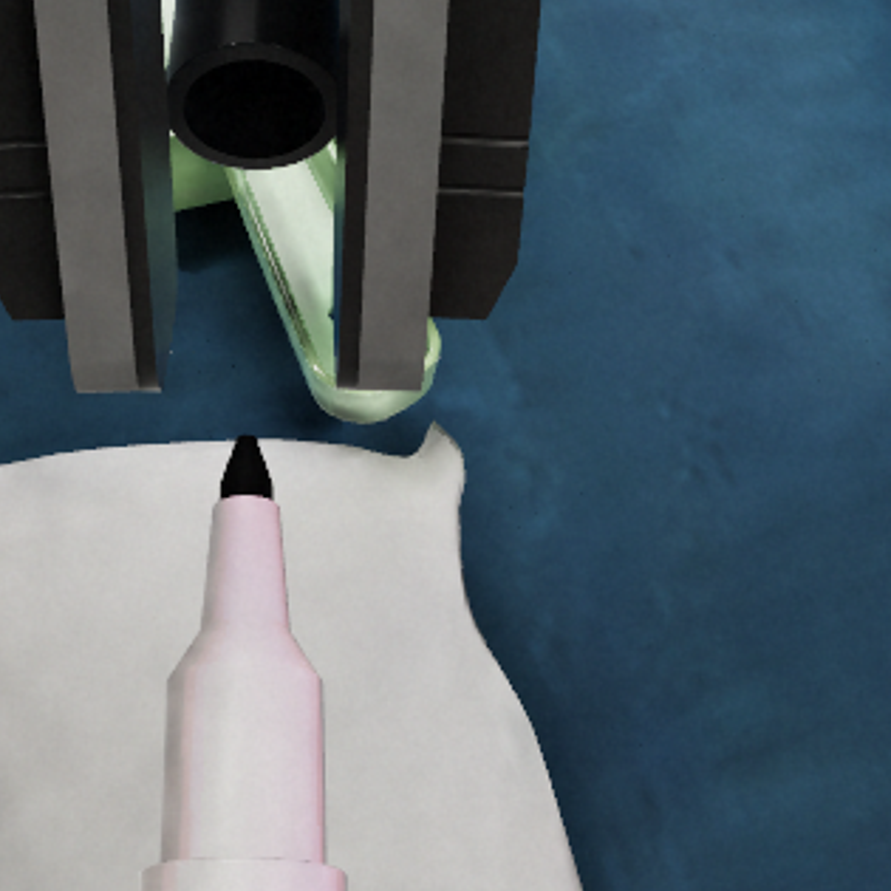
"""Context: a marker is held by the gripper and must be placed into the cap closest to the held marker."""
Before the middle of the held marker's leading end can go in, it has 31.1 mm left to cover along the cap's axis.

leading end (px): (246, 438)
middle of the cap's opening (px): (254, 110)
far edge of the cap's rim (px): (252, 158)
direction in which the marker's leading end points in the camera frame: [0.01, -0.95, 0.30]
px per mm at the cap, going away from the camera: 8.0
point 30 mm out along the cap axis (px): (245, 390)
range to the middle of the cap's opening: 13.2 cm
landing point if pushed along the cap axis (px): (255, 151)
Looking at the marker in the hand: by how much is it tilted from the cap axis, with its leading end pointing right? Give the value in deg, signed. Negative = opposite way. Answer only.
-1
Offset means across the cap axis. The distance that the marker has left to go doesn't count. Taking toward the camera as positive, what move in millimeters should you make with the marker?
5.2 mm
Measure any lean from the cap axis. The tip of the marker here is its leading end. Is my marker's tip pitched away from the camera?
No.
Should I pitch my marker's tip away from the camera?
Yes.
